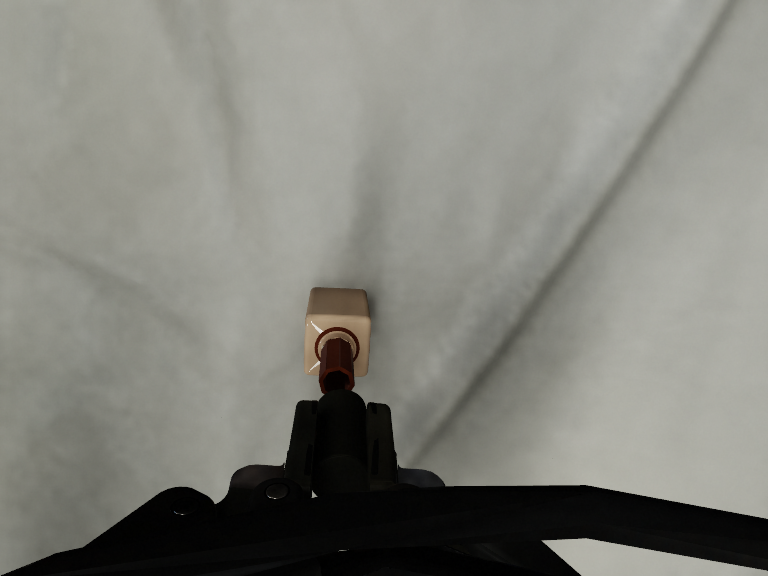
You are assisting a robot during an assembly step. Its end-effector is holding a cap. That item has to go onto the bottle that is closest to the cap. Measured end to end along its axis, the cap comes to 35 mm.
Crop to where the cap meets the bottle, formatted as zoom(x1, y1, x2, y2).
zoom(270, 340, 440, 510)
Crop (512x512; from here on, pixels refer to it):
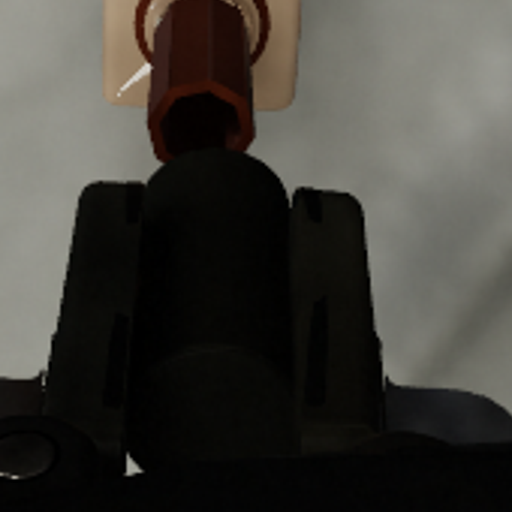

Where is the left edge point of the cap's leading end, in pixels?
(137,213)

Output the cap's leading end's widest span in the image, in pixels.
153

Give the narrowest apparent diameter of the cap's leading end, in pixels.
130

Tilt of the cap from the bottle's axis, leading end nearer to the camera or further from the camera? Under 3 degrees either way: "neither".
nearer

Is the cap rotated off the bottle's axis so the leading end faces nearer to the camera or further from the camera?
nearer

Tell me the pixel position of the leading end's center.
(214,212)

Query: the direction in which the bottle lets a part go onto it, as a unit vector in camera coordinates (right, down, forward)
[-0.08, -0.27, 0.96]

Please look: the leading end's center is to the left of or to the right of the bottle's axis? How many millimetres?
2 mm right

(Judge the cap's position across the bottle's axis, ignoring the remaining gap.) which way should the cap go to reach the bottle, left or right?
left

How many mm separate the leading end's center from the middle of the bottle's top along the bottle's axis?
11 mm

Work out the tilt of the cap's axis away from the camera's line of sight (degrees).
33

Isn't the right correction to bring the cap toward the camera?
Yes

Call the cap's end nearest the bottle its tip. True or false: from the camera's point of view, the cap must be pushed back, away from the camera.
False

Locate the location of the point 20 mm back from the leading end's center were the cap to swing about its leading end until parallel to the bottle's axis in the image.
(214,310)

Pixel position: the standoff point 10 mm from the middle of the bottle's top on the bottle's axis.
(200,169)

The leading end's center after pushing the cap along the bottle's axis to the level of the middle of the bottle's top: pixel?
(213,165)

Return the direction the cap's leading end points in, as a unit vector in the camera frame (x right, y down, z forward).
[-0.07, -0.35, 0.94]

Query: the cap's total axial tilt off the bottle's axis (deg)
5
